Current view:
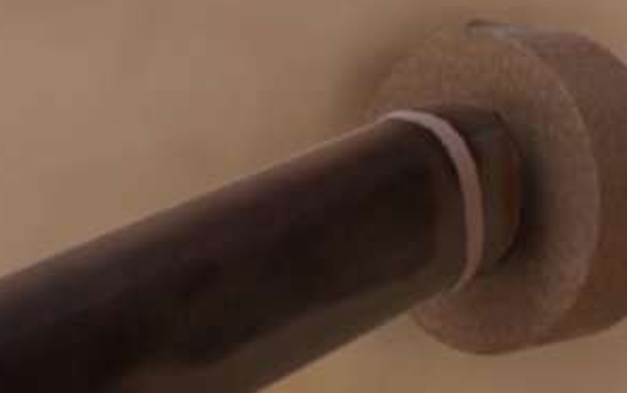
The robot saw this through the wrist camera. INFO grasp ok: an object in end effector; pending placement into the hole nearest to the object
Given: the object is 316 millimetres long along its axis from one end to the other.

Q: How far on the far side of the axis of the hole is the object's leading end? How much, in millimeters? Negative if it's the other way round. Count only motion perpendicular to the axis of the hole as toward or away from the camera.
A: -9

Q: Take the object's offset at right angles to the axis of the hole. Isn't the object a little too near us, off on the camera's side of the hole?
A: Yes

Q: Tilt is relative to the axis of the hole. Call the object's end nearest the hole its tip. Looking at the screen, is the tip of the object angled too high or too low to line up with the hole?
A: Too high

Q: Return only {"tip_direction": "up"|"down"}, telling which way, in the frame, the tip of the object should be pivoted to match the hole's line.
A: {"tip_direction": "down"}

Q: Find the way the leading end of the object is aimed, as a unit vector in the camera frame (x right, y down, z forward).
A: [0.65, -0.16, 0.74]

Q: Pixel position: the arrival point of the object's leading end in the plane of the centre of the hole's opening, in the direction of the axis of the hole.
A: (500, 173)

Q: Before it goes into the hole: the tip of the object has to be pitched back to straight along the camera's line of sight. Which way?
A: Toward the lens

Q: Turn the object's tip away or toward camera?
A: toward

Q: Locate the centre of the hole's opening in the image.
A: (468, 190)

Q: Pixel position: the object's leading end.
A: (474, 175)

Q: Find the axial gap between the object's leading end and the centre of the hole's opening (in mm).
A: 7

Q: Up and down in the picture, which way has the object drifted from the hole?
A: Up

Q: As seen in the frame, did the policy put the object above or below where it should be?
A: Above

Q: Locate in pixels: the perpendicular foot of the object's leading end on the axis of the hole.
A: (441, 192)

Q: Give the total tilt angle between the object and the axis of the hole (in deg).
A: 13
